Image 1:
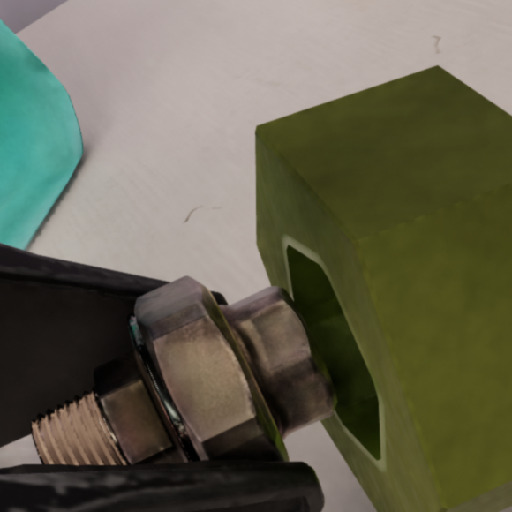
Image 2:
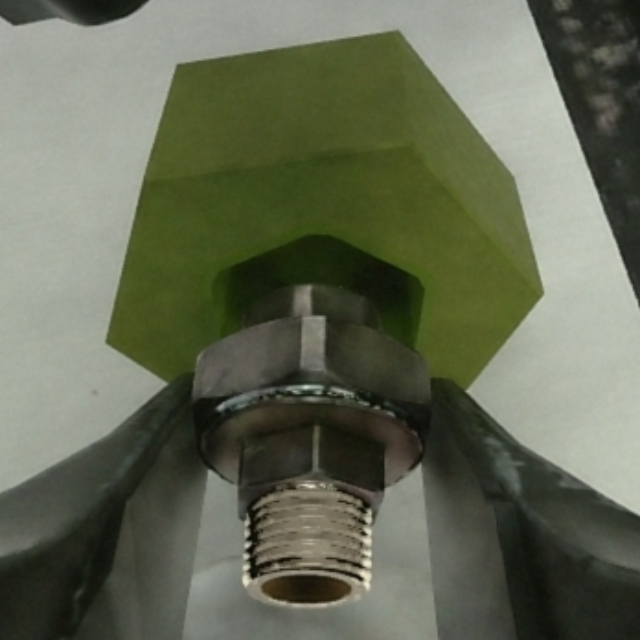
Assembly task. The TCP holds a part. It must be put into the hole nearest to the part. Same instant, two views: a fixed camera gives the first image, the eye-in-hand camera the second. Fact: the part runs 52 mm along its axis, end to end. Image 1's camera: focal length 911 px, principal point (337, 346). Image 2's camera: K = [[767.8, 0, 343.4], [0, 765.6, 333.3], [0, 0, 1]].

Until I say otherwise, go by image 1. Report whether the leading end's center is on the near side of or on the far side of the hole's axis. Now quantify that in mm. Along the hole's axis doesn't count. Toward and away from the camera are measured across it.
3 mm to the near side

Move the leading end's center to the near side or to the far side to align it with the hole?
Far side

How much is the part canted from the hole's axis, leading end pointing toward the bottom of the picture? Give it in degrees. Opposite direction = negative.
-3.7

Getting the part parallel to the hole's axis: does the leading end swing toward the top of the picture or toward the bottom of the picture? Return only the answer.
Down

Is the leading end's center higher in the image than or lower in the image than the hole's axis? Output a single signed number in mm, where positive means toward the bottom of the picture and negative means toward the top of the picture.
-3

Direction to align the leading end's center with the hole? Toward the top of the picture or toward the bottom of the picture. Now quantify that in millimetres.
3 mm down

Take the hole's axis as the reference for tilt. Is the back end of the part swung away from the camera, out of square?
Yes

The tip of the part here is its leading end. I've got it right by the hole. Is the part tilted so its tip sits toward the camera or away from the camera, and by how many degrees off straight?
Tip toward the camera, 5.0°
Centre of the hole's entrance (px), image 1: (332, 352)
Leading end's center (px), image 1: (308, 345)
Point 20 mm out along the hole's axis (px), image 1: (236, 390)
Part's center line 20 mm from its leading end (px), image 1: (212, 391)
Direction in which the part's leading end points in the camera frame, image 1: [0.89, -0.43, 0.13]
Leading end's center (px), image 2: (315, 323)
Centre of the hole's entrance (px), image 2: (317, 321)
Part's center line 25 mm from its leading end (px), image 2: (311, 437)
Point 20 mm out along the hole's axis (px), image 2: (315, 400)
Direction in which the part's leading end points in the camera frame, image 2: [0.00, -0.80, 0.60]
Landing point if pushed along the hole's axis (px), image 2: (315, 307)
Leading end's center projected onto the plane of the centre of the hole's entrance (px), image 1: (330, 337)

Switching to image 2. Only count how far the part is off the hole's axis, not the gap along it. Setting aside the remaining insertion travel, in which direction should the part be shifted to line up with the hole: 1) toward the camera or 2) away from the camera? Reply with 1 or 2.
2

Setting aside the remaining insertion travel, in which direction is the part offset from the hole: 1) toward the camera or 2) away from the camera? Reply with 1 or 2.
1
